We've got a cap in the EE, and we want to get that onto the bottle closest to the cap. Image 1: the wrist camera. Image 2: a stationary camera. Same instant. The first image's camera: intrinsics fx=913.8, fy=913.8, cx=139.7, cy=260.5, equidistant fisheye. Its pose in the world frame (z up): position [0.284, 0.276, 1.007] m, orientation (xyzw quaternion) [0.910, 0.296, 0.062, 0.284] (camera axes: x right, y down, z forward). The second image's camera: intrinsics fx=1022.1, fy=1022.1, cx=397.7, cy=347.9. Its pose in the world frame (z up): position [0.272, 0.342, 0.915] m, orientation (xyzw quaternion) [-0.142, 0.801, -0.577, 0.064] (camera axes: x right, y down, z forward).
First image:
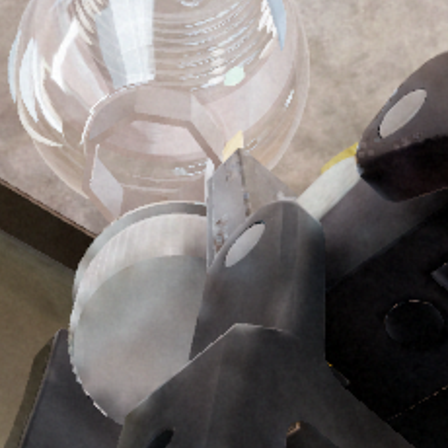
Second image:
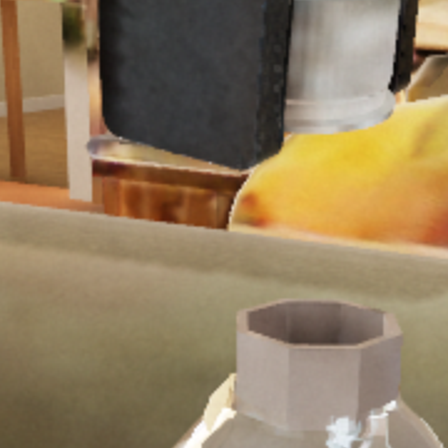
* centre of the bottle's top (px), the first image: (151, 176)
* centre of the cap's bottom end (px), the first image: (179, 302)
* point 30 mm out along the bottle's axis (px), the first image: (141, 277)
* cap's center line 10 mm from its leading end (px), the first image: (178, 333)
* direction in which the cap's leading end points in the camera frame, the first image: [0.05, -0.37, 0.93]
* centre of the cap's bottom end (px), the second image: (280, 96)
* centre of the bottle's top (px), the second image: (318, 322)
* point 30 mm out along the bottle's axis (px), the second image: (326, 106)
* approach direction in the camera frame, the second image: [-0.06, 0.94, 0.33]
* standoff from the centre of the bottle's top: 30.7 mm
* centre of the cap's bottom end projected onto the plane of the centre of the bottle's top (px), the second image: (275, 316)
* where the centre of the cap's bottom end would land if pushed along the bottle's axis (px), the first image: (183, 195)
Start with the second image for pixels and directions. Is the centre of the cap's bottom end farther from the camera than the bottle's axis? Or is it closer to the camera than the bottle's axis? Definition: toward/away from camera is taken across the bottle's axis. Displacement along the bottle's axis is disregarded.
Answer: farther
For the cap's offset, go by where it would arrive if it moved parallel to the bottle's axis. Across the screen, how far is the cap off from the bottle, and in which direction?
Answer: 6.1 mm to the left
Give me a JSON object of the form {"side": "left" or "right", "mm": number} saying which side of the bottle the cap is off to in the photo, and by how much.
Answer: {"side": "left", "mm": 6.1}
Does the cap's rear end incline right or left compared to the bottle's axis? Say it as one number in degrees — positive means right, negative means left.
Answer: 3
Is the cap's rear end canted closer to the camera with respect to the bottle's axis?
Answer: yes
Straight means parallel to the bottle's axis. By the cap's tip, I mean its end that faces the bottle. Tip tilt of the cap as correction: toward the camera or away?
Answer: As correction, the tip should be tilted 11° toward the camera.
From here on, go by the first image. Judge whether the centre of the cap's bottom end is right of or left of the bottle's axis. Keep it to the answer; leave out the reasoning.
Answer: right
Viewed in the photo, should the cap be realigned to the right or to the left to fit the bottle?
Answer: Left
